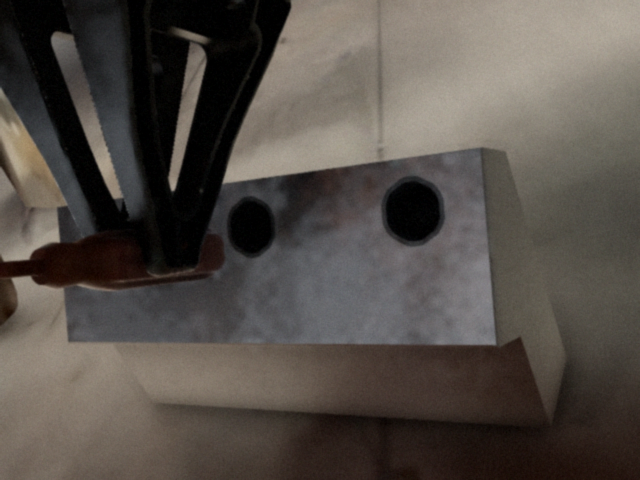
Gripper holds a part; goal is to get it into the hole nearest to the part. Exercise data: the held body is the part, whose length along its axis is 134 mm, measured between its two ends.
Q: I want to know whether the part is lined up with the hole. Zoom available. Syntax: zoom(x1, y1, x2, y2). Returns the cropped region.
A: zoom(40, 100, 290, 350)
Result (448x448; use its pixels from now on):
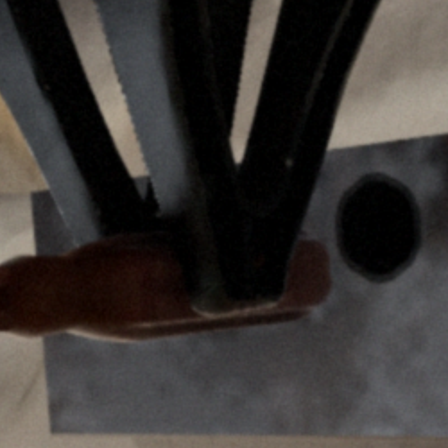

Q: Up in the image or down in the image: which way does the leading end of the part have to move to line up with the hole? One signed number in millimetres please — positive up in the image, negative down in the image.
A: 6.1

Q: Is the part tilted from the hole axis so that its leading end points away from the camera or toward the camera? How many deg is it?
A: away, 1°

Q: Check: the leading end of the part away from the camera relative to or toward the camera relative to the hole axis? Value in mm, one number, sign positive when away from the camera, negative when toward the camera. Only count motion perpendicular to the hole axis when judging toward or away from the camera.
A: 3.6

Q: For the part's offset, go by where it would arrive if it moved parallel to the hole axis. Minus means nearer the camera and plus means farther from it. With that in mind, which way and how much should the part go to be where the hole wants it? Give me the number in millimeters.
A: -3.6 mm
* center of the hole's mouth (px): (377, 227)
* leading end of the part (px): (304, 272)
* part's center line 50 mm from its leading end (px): (36, 295)
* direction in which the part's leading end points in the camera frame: [0.51, -0.04, 0.86]
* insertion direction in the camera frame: [0.53, -0.04, 0.85]
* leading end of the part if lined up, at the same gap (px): (320, 230)
